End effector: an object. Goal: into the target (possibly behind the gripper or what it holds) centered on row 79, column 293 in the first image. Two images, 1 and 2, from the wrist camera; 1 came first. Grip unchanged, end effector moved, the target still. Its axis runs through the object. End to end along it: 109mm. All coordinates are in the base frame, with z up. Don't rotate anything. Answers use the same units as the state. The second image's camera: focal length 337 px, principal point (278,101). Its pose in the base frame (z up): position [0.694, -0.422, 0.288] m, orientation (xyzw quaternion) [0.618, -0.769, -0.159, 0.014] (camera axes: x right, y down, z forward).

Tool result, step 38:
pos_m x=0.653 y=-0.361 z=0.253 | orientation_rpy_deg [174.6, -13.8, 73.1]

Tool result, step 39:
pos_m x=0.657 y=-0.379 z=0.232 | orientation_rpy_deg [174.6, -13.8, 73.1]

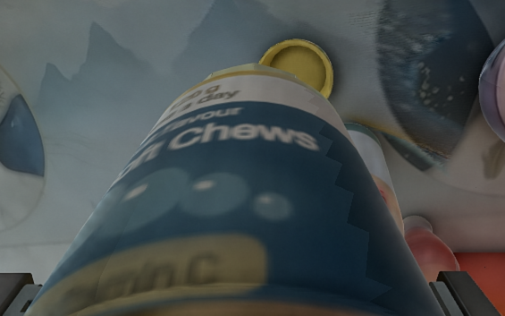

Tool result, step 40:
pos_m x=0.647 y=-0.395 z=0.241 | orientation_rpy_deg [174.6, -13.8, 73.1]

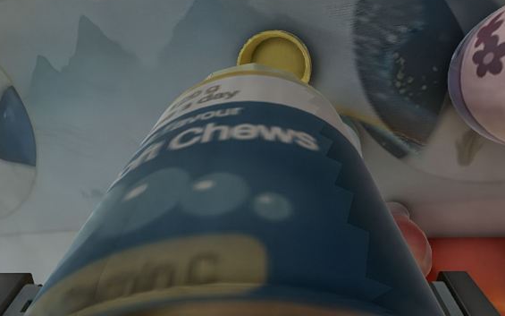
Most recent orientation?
[174.6, -13.8, 73.1]
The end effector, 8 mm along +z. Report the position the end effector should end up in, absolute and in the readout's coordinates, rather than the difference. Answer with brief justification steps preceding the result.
Now at x=0.647 y=-0.395 z=0.241
Move by x=0.000 y=0.000 z=0.008
x: 0.647 + 0.000 = 0.647
y: -0.395 + 0.000 = -0.395
z: 0.241 + 0.008 = 0.249
Answer: x=0.647 y=-0.395 z=0.249
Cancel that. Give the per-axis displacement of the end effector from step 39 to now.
x=-0.010 y=-0.016 z=0.009
